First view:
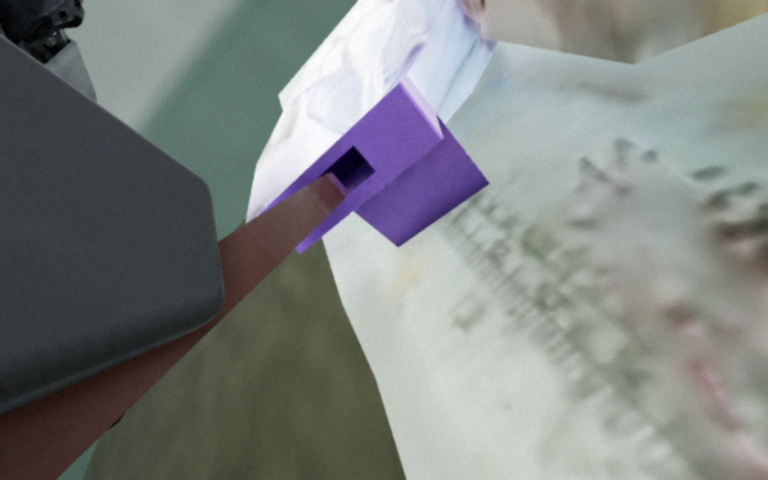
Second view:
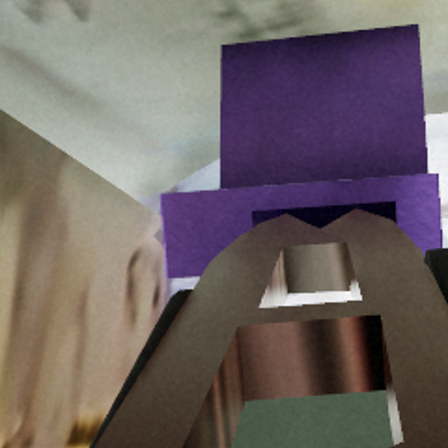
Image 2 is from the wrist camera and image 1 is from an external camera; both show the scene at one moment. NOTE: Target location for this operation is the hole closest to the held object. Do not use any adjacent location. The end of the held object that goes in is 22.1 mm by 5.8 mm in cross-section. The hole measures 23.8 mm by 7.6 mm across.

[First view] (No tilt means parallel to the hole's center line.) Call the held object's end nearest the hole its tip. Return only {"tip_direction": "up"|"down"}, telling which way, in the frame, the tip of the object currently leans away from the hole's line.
{"tip_direction": "down"}
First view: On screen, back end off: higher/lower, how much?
Higher, 2°
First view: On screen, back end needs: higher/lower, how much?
Lower, 2°
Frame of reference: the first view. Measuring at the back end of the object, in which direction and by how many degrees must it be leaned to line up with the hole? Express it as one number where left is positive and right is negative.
-8°
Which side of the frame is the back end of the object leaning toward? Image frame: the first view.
Left
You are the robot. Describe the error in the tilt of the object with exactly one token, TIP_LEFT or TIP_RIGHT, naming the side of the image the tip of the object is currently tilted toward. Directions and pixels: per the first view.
TIP_RIGHT
